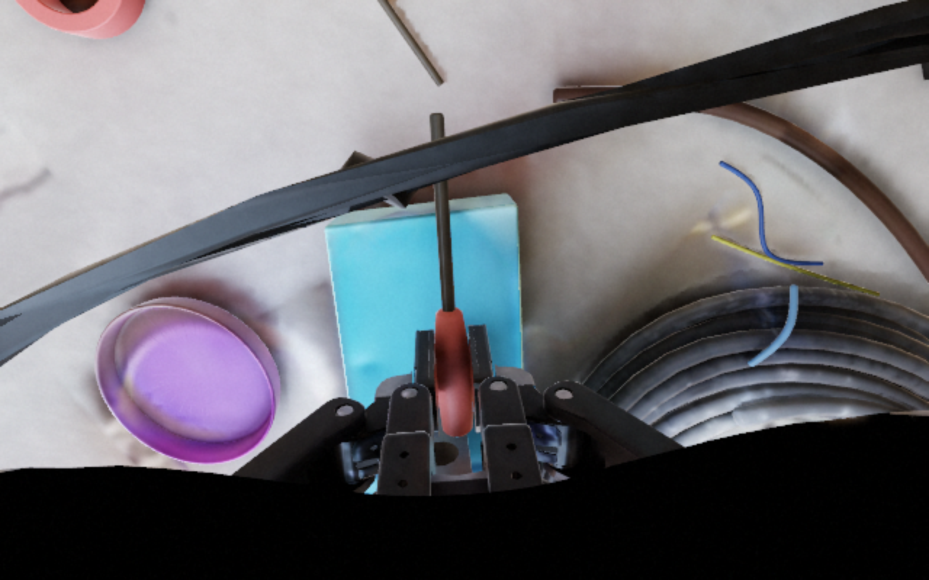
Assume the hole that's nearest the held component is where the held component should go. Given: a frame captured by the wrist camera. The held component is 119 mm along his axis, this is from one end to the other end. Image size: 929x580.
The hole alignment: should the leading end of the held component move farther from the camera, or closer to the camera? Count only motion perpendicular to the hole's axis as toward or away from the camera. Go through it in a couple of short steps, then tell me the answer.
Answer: Leading end at [457, 431], hole at [439, 453]
Gap along the axis ≈ 7.5 mm
Pushed straight in, it lands at [459, 447]
Its miss has a component of 4.4 px farther from the camera
Scale that way ≈ 1.56 px/mm
Offset = 4.4 / 1.56 = 2.8 mm
Final answer: closer
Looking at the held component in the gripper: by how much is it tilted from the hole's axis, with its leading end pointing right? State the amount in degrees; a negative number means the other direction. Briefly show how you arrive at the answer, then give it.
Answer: Leading end at [457, 431]
50 mm back along its center line: [449, 312]
If it were straight, that would be at [448, 313]
The difference has a component of 0.8 px right
At about 2.76 px/mm, that's 0.8 / 2.76 = 0.3 mm
Its rear end leans asin(0.3 / 50) = 0° that way
Final answer: 0
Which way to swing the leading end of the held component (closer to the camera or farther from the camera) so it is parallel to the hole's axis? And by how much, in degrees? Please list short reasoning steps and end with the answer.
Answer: If it were straight, the held component would be seen about 56° from end-on
It's seen about 56° from end-on
Its rear end leans 56 - 56 = 0°
Final answer: 0°
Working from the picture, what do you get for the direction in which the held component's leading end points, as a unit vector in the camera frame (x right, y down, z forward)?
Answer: [0.06, 0.95, 0.31]
